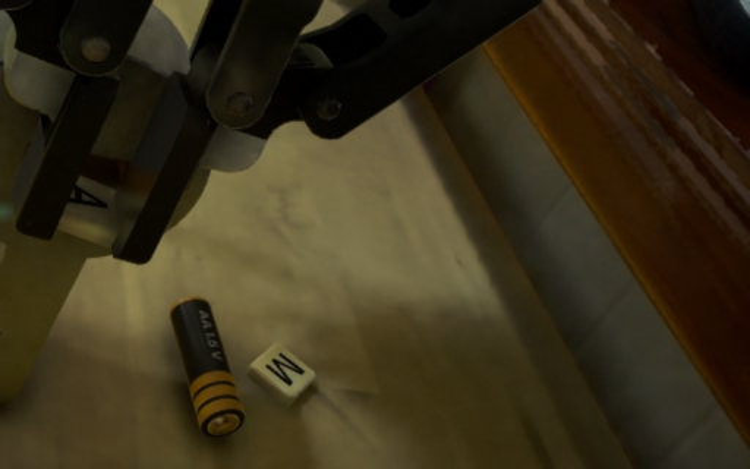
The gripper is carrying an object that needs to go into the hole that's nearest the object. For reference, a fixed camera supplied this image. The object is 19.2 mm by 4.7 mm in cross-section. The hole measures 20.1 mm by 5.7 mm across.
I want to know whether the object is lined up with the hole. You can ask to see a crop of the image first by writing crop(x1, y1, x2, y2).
crop(0, 70, 200, 270)
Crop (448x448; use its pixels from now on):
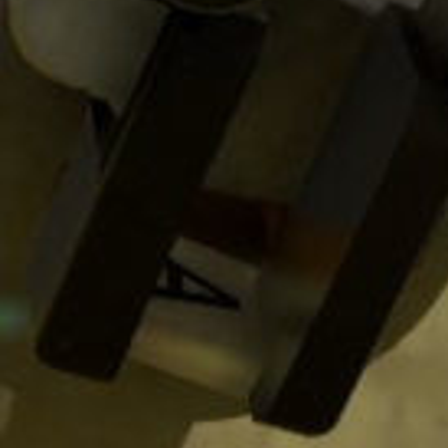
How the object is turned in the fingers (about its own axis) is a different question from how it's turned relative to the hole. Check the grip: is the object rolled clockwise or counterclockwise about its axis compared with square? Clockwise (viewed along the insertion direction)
Clockwise
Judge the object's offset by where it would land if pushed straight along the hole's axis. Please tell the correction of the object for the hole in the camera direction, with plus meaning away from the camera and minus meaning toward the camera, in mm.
-3.0 mm
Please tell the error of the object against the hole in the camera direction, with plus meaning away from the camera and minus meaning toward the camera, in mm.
+3.0 mm
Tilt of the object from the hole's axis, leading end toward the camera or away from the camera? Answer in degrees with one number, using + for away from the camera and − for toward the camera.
6
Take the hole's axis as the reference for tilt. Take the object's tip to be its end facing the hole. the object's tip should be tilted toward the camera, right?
yes
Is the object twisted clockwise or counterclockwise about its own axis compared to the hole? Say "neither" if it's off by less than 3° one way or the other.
Clockwise
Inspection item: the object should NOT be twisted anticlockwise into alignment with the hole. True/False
False
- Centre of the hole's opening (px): x=180, y=209
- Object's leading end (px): x=176, y=251
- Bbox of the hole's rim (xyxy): [73, 165, 284, 251]
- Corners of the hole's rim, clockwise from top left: x=88, y=165, x=284, y=210, x=267, y=251, x=73, y=209
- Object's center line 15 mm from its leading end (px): x=183, y=333
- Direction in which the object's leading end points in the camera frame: [-0.29, -0.57, 0.77]
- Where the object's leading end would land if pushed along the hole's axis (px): x=175, y=233
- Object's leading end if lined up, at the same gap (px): x=181, y=228
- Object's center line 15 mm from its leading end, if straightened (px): x=182, y=346
